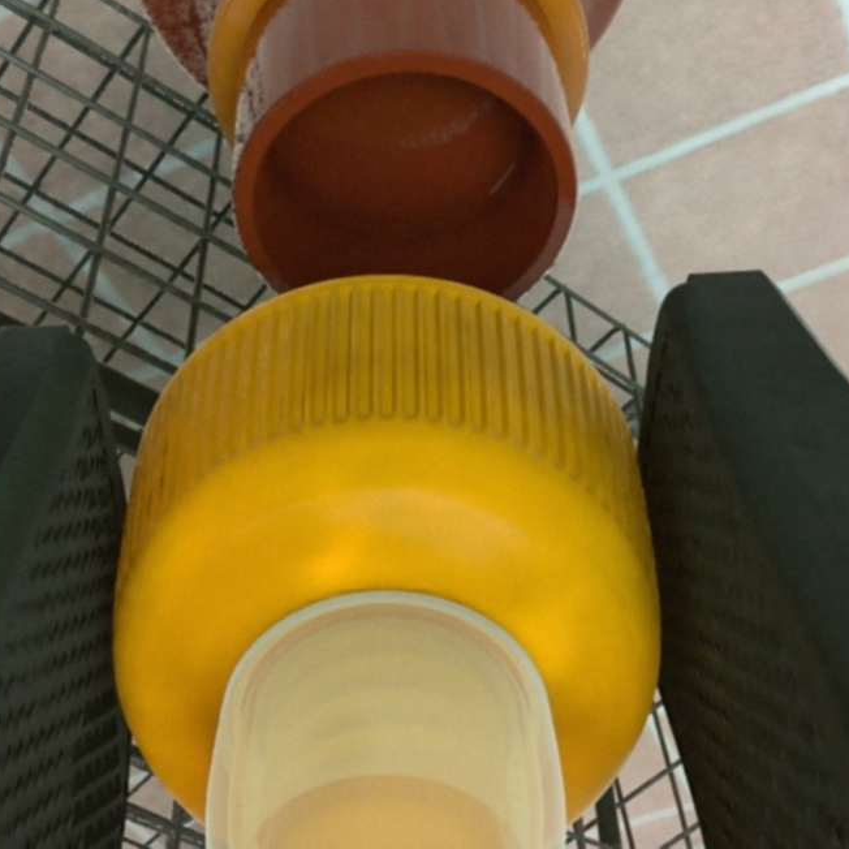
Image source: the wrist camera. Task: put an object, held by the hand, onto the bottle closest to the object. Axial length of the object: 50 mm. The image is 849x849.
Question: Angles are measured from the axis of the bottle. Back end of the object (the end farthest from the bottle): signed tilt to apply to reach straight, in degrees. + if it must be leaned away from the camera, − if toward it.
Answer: 14°
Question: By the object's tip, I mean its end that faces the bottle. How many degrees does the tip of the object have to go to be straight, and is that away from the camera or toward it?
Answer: 14°, toward the camera
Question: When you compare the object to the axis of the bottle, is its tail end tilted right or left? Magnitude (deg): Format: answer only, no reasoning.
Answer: 0°
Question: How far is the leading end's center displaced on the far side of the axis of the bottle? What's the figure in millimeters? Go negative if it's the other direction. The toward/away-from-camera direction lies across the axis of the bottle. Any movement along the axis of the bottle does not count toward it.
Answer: 9.7
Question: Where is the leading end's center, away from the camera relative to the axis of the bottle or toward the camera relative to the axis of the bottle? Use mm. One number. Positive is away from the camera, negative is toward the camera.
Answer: 9.7
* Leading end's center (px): [385, 502]
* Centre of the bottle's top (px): [405, 207]
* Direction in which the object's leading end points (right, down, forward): [0.02, -0.45, 0.89]
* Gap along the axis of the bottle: 19.2 mm
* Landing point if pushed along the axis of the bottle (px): [377, 317]
